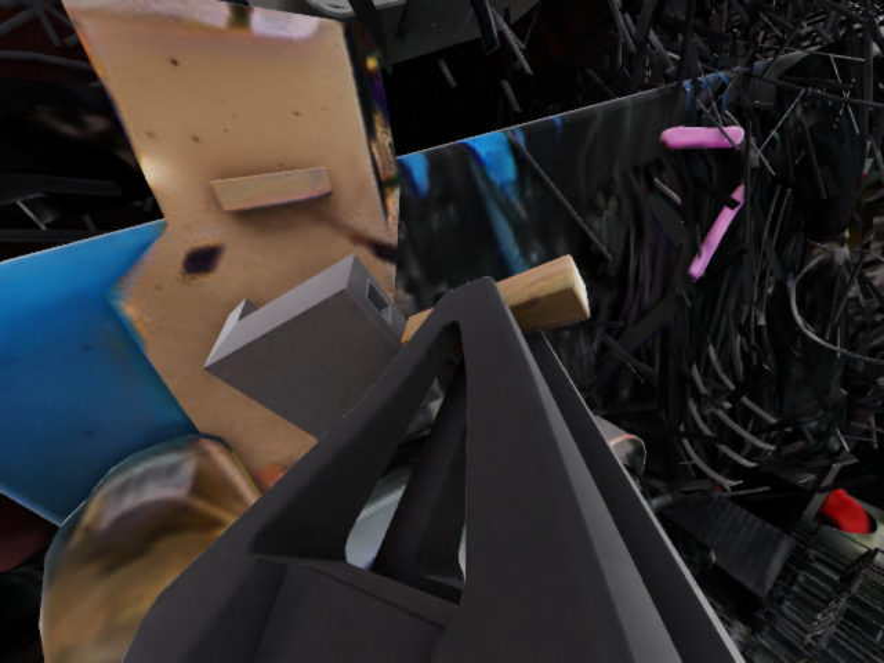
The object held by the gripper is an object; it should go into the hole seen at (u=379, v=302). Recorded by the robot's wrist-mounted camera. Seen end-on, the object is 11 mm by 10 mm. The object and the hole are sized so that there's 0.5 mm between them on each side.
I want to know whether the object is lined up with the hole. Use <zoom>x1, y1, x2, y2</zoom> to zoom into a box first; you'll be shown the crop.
<zoom>270, 210, 510, 450</zoom>
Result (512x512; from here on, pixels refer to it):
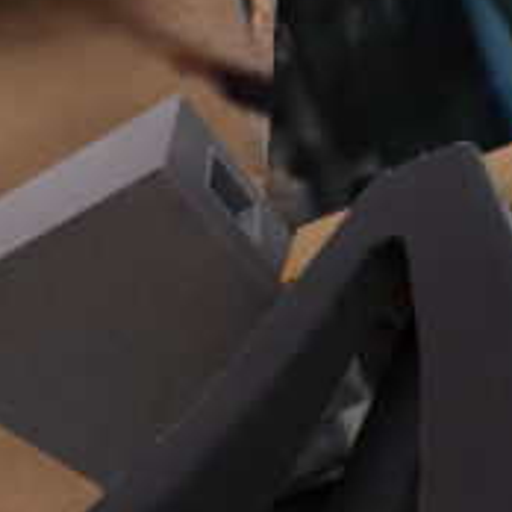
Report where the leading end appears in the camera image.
(312, 275)
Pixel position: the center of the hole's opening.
(234, 197)
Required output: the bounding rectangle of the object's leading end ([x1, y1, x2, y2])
[277, 226, 343, 323]
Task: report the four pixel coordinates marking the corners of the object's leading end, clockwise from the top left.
(296, 226), (343, 268), (329, 323), (277, 282)
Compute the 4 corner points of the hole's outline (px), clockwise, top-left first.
(212, 149), (257, 206), (257, 245), (208, 186)
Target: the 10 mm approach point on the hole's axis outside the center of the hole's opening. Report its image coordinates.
(292, 165)
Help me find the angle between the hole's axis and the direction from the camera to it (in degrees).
72 deg
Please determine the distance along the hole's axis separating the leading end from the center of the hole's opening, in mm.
5.7 mm
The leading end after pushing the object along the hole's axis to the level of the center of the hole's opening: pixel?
(279, 291)
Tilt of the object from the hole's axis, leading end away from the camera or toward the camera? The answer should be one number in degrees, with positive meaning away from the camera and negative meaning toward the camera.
26
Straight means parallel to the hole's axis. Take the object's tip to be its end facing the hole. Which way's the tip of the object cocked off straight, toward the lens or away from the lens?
Away
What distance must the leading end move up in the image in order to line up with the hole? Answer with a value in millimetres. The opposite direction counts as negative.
15.4
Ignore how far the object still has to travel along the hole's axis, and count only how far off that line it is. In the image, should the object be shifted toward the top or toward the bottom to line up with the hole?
Toward the top
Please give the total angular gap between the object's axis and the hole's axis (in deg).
26 deg
